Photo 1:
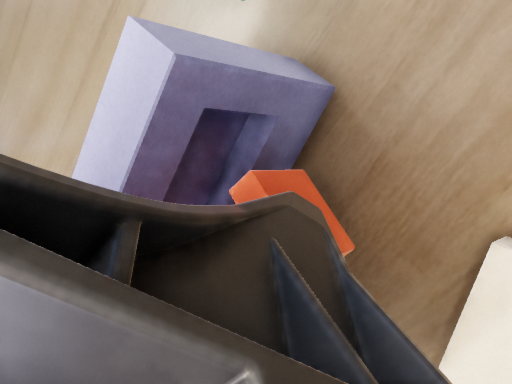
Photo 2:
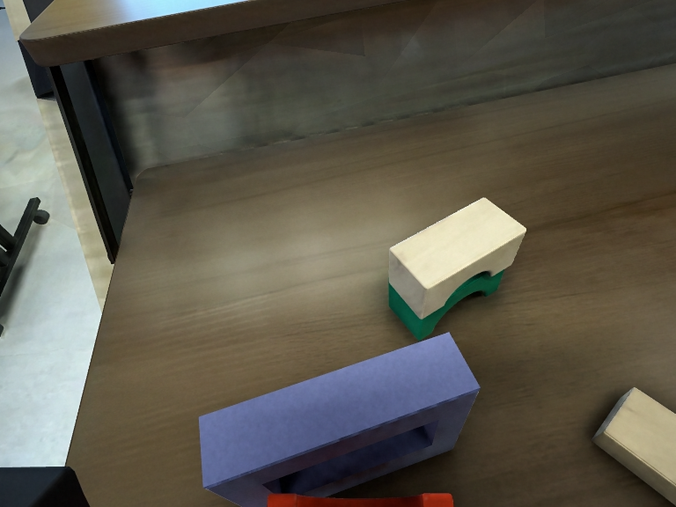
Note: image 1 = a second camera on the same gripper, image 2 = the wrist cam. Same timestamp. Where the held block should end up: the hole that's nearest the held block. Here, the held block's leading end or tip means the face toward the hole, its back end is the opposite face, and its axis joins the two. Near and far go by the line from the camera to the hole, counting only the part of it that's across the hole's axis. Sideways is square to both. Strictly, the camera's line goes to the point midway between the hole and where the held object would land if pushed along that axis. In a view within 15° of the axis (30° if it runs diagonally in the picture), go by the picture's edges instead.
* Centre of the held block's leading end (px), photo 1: x=215, y=226
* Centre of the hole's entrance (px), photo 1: x=203, y=198
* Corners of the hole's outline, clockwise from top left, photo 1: x=204, y=107, x=279, y=116, x=202, y=264, x=127, y=279
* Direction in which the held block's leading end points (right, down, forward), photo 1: [-0.51, -0.81, 0.31]
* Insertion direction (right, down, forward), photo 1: [-0.63, -0.59, 0.50]
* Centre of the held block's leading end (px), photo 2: x=358, y=497
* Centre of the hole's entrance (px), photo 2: x=356, y=462
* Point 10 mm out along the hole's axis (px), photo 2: x=365, y=491
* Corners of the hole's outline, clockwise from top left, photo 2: x=261, y=484, x=439, y=419, x=431, y=445, x=283, y=500
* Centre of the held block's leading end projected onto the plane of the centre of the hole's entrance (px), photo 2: x=349, y=463
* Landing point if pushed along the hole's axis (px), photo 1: x=194, y=204

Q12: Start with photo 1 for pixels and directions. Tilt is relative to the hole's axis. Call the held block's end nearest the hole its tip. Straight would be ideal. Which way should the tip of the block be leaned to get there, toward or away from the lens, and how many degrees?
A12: Away from the lens, 12.9°

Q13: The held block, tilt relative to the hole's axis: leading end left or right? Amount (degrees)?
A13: Right, 12.7 degrees

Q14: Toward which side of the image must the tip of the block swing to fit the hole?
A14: Left

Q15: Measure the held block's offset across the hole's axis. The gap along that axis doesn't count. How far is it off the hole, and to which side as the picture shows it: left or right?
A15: 4 mm to the left

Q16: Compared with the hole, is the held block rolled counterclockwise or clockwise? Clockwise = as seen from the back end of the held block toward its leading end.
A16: Clockwise

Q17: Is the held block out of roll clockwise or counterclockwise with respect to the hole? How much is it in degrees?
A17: Clockwise, 4.2 degrees
